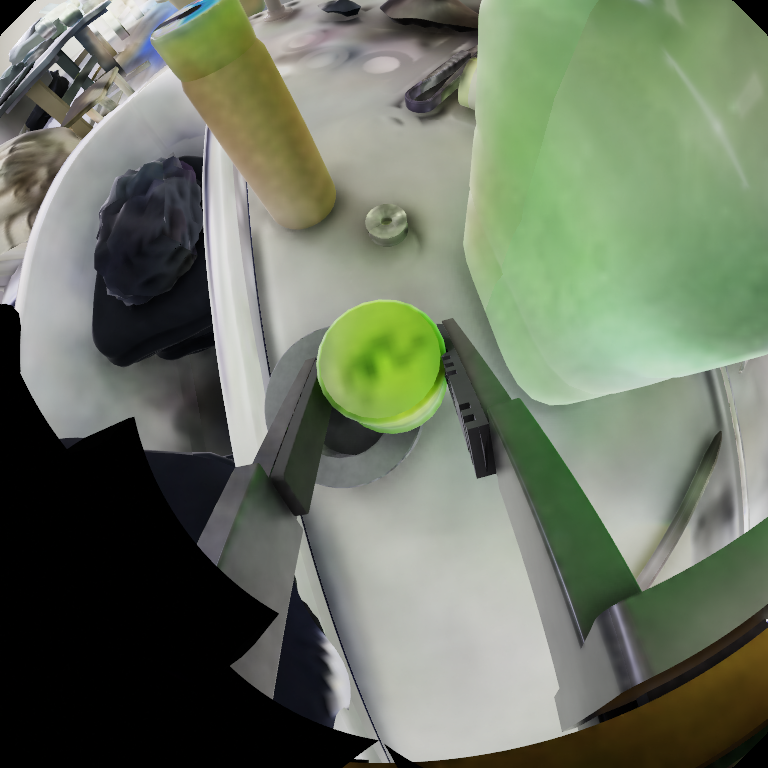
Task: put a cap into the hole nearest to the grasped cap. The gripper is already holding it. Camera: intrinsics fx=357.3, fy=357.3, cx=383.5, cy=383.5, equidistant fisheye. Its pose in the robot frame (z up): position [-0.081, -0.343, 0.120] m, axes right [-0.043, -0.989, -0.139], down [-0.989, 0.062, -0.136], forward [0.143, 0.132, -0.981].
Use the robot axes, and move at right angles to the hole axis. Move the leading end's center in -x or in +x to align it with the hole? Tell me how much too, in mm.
-x, 7.5 mm

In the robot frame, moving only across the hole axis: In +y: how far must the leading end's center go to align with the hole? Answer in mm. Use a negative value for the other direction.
20.0

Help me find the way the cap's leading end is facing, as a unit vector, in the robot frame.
[-0.05, -0.05, -1.00]

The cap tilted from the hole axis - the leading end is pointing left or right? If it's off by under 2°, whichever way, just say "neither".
Right

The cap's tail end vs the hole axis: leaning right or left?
Left

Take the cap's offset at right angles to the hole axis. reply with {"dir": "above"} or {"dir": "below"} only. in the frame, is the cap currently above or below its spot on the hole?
{"dir": "above"}

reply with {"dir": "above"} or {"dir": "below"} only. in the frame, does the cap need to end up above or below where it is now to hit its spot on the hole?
{"dir": "below"}

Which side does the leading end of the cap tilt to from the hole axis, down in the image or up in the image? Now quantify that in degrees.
Down, 3°

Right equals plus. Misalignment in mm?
19.6 mm

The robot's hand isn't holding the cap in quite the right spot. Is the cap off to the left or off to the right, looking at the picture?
It's off to the right.

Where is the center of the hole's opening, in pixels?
(338, 404)

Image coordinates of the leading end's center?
(392, 379)

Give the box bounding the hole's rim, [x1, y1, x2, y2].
[289, 353, 391, 458]

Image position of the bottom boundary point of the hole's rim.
(338, 458)

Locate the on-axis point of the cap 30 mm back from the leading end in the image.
(372, 356)

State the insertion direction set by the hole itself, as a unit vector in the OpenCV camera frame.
[0.14, 0.14, 0.98]

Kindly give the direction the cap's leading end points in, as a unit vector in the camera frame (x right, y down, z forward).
[0.19, 0.19, 0.96]

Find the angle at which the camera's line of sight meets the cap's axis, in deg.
15°

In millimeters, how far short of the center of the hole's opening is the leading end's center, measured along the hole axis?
3.5 mm

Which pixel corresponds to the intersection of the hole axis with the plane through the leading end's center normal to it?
(335, 404)

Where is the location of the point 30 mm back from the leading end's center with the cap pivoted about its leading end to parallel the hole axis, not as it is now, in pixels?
(378, 361)

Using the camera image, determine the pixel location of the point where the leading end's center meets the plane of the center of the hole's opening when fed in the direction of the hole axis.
(393, 380)
